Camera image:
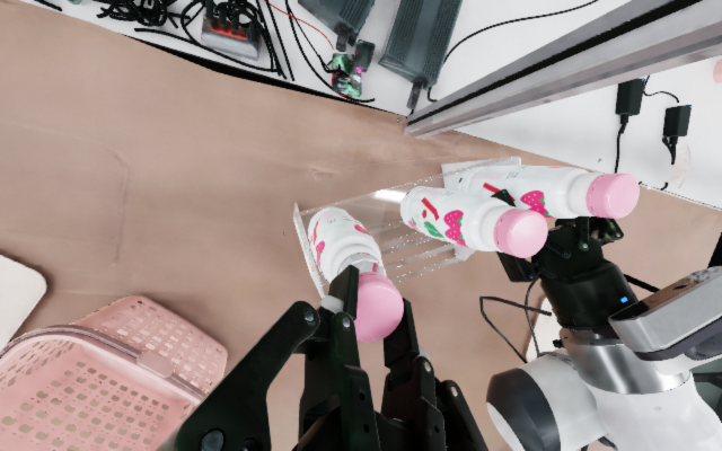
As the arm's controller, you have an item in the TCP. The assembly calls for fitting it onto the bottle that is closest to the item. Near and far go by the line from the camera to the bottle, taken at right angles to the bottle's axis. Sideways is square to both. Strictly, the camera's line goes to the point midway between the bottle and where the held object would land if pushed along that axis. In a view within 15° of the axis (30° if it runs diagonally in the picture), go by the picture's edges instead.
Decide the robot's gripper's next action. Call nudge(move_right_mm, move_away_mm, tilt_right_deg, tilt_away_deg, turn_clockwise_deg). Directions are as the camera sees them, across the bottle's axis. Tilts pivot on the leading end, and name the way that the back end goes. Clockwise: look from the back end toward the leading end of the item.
nudge(5.2, -3.4, 1, -2, 0)

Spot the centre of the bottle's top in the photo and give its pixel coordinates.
(364, 281)

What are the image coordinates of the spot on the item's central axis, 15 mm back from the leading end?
(372, 313)

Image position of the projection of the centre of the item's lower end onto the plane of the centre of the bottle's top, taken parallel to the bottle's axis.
(360, 289)
